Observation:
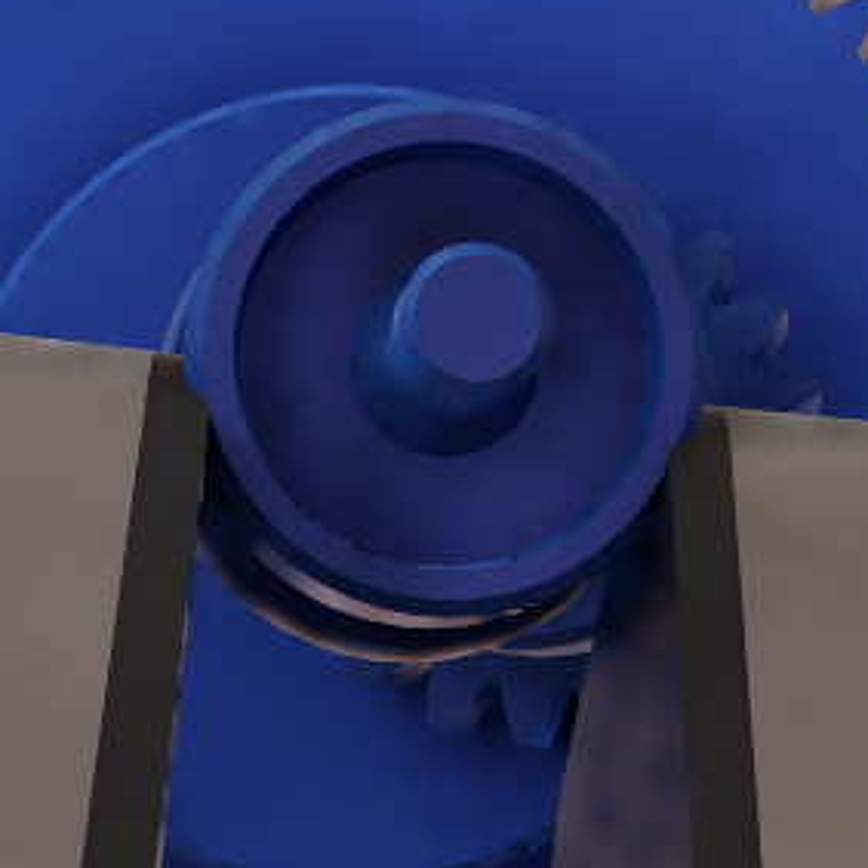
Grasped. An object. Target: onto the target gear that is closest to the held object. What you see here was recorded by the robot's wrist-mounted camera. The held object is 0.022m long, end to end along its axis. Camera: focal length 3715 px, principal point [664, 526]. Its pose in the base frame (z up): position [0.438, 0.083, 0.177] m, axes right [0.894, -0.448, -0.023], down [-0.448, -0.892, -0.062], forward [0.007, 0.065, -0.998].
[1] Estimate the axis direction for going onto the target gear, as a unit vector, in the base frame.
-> [0.00, 0.00, -1.00]

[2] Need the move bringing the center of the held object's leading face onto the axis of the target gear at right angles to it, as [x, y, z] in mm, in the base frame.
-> [2.6, 0.4, 0.0]

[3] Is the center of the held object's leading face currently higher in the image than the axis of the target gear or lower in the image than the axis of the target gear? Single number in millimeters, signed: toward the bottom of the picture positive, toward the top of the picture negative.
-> 1.5

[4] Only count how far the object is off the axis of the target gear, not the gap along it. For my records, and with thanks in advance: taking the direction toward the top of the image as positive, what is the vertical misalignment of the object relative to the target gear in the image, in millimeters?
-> -1.5 mm

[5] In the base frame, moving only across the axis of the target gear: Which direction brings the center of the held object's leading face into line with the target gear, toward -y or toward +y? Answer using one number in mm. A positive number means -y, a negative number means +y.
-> -0.4

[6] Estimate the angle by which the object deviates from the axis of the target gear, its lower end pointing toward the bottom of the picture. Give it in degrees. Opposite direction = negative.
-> 1

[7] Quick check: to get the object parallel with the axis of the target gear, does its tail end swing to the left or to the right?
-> Left

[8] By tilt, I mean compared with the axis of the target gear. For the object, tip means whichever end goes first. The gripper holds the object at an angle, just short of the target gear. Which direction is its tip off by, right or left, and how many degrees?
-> Left, 10 degrees

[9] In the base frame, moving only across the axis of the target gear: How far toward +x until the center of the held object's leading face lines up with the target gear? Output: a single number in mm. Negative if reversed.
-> 2.6
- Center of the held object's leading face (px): [404, 416]
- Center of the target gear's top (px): [524, 432]
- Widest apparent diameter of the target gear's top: 435 px
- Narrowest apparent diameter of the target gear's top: 425 px
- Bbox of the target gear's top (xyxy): [310, 218, 740, 648]
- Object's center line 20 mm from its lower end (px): [468, 329]
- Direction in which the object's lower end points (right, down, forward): [-0.15, 0.07, 0.99]
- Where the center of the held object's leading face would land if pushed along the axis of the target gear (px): [463, 474]
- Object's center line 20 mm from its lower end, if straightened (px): [326, 340]
